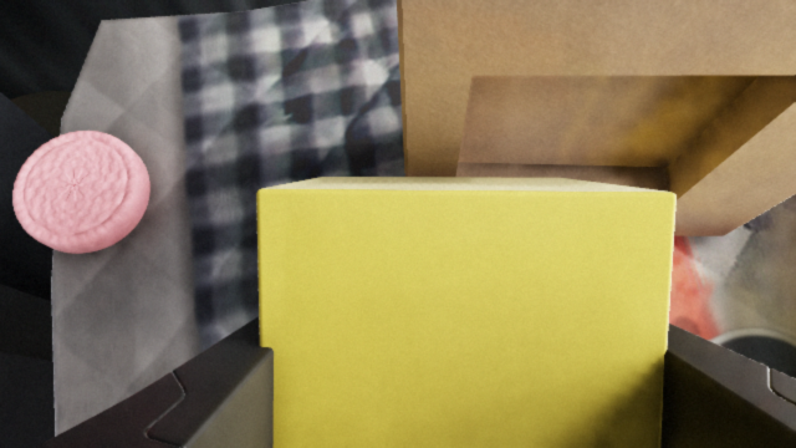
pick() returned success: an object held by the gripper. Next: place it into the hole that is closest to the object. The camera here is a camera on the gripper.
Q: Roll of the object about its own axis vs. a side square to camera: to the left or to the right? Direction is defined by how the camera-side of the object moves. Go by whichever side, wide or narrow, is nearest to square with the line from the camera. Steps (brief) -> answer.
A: Across its leading end, its midline runs from (297, 180) to (605, 182)
Square to the camera, that would run from (300, 180) to (608, 183)
So it's rolled about 4° to the right
=> right
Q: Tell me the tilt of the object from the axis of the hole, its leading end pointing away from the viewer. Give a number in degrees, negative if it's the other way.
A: -25
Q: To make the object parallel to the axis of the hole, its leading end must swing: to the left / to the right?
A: left
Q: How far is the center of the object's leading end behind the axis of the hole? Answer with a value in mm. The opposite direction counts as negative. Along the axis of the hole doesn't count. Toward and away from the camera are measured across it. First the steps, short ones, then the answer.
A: Leading end at (450, 181), hole at (594, 153)
Gap along the axis ≈ 13.2 mm
Pushed straight in, it lands at (449, 119)
Its miss has a component of 46.3 px toward the viewer
Scale that way ≈ 2.18 px/mm
Offset = 46.3 / 2.18 = 21.2 mm
=> -21.2
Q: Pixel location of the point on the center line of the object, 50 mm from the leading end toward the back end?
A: (446, 432)
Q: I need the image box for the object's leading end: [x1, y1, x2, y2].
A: [254, 175, 678, 191]
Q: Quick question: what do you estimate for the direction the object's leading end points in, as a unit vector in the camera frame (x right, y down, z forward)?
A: [0.01, -0.99, -0.11]
